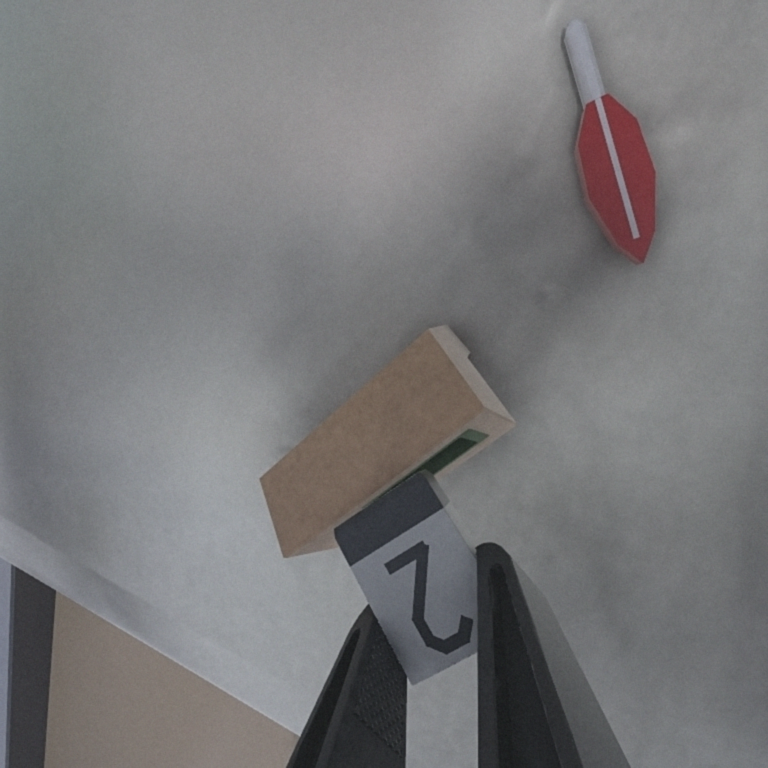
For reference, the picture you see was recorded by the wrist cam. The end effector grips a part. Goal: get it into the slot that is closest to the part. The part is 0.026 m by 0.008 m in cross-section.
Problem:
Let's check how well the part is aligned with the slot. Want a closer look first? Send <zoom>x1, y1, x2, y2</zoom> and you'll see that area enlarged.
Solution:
<zoom>170, 320, 580, 730</zoom>
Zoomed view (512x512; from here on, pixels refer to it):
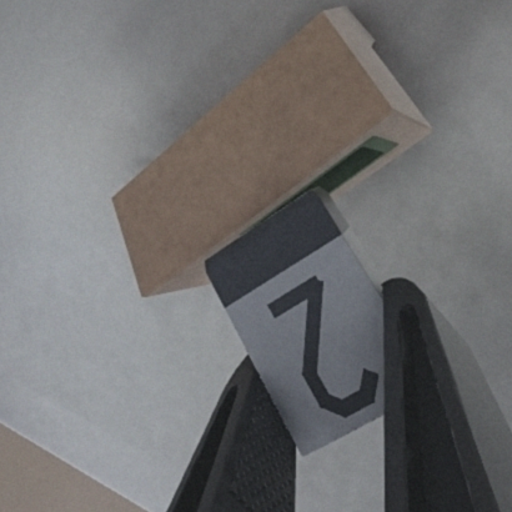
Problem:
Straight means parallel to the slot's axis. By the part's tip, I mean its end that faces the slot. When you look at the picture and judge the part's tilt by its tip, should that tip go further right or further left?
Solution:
The tip should go further right.
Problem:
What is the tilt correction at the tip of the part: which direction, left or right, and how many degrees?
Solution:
Right, 4°
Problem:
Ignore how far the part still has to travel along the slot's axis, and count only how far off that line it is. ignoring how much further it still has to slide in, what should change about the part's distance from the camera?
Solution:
make it farther
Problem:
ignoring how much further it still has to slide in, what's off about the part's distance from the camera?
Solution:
it's too close
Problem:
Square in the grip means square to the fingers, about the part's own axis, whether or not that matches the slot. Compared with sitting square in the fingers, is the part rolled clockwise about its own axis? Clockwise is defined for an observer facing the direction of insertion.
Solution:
yes
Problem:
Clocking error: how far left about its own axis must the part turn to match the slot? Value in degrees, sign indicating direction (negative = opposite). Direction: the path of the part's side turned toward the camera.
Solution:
8
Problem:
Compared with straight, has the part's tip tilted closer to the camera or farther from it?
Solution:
Closer to the camera.
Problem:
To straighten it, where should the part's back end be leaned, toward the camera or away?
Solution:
It should be leaned toward the camera.
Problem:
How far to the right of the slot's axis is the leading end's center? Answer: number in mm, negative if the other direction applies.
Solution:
-13.4
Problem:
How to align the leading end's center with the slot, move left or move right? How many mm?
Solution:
13.4 mm right
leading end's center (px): [262, 222]
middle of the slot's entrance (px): [319, 189]
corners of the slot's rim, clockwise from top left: [252, 227], [362, 146], [385, 152], [283, 225]
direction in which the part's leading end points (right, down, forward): [-0.52, -0.80, 0.29]
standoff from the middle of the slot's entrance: 4.6 mm
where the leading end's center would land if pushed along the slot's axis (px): [251, 201]
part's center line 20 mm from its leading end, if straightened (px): [313, 331]
